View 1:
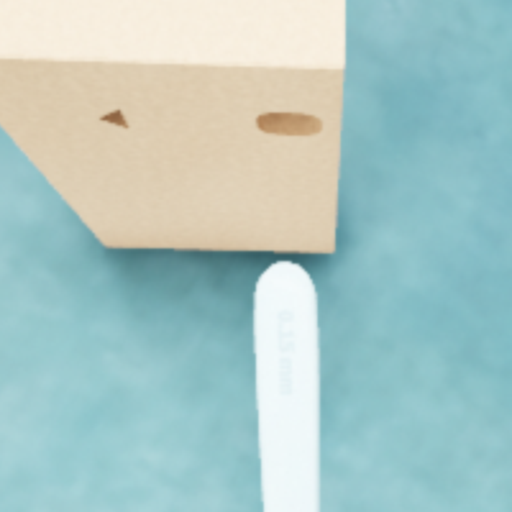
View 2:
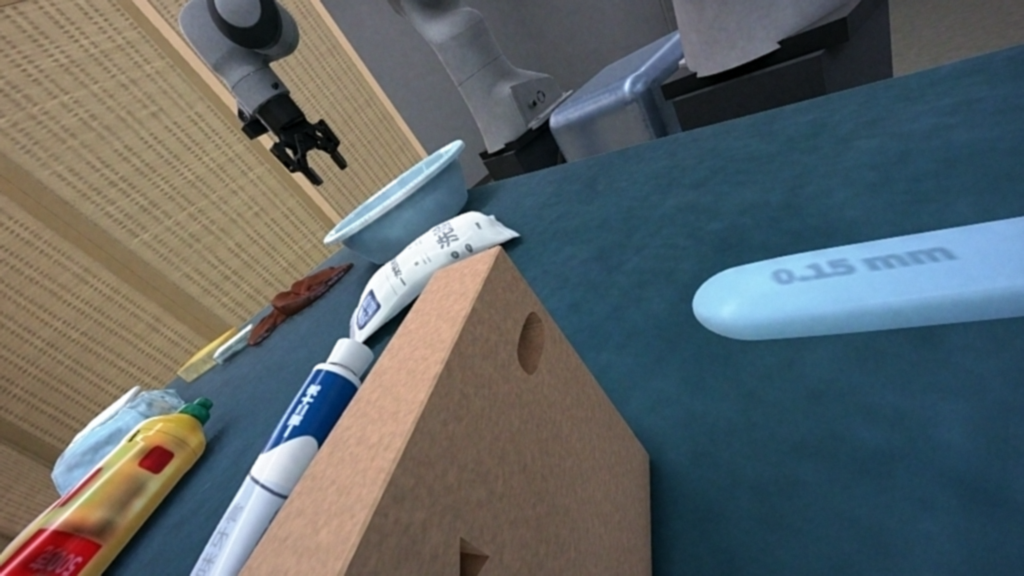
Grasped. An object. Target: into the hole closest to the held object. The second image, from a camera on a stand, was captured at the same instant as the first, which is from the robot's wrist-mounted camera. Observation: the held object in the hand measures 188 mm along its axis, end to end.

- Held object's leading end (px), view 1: [285, 262]
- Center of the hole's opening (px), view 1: [289, 124]
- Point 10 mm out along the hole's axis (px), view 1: [288, 165]
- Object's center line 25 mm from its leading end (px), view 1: [285, 368]
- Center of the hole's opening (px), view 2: [532, 341]
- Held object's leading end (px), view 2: [692, 308]
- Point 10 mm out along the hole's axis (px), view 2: [572, 332]
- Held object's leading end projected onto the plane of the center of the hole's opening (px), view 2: [532, 344]
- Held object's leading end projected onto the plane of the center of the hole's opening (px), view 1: [288, 125]
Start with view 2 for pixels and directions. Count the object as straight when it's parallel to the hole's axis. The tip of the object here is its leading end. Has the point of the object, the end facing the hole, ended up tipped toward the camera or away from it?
Toward the camera
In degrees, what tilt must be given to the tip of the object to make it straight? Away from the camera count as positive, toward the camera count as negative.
+7.1°
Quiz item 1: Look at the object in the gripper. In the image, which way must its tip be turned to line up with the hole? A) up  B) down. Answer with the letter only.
B
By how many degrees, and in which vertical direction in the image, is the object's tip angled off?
6.6° up
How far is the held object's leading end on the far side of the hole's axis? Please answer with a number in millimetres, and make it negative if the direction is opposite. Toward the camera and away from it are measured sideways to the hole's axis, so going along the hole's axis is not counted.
0.0
